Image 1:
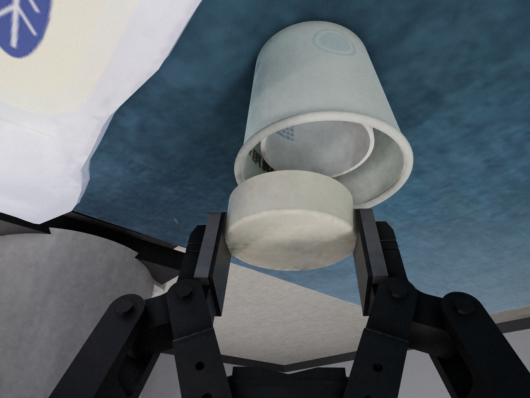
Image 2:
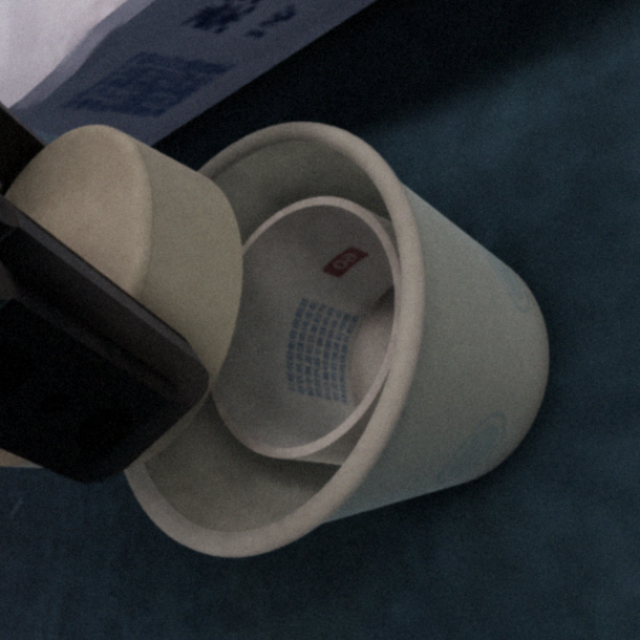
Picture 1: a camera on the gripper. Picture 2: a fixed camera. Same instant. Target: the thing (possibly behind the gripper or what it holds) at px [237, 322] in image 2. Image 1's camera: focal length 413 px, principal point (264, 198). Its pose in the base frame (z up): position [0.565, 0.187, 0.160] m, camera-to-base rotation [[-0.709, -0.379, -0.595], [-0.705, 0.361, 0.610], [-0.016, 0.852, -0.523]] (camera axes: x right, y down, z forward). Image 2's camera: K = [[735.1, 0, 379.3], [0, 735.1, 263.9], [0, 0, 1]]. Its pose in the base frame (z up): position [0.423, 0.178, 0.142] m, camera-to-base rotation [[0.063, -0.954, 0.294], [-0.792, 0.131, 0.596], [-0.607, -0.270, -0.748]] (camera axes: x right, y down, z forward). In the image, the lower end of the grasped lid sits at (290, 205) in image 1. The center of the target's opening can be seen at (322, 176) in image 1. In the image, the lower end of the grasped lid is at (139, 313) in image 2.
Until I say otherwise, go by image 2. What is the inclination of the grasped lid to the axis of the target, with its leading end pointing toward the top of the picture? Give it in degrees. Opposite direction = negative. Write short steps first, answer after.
Leading end at (139, 313)
10 mm back along its center line: (87, 298)
If it were straight, that would be at (87, 299)
The difference has a component of 0.8 px toward the top of the picture
At about 6.16 px/mm, that's 0.8 / 6.16 = 0.1 mm
Its tail end leans asin(0.1 / 10) = 1° that way, so its leading end points toward the bottom of the picture
Answer: -1

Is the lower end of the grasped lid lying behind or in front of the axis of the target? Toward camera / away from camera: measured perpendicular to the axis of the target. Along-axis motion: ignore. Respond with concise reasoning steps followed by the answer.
Image 2: leading end at (139, 313), target at (237, 322)
Image 1: leading end at (290, 205), target at (322, 176)
Let g be the gap along the axis, d the offset away from image 2's camera, and s the offset downward in image 2
s ≈ 2.8 mm
In image 2 it looks 16.7 mm out along the axis: 0.77 g + 0.64 d - 0.01 s = 16.7
In image 1 it looks -14.4 mm across the axis (right is positive): -0.93 d + 0.37 s = -14.4
Solving: g = 7.9 mm, d = 16.6 mm
Answer: behind

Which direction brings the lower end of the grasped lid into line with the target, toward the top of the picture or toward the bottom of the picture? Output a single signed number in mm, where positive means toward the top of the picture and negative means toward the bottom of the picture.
2.8
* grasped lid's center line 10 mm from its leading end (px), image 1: (290, 226)
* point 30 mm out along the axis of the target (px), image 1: (326, 241)
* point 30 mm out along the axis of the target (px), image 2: (73, 276)
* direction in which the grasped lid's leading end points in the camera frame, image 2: [0.61, 0.28, 0.74]
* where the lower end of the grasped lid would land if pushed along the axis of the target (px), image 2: (175, 322)
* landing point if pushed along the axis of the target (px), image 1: (289, 190)
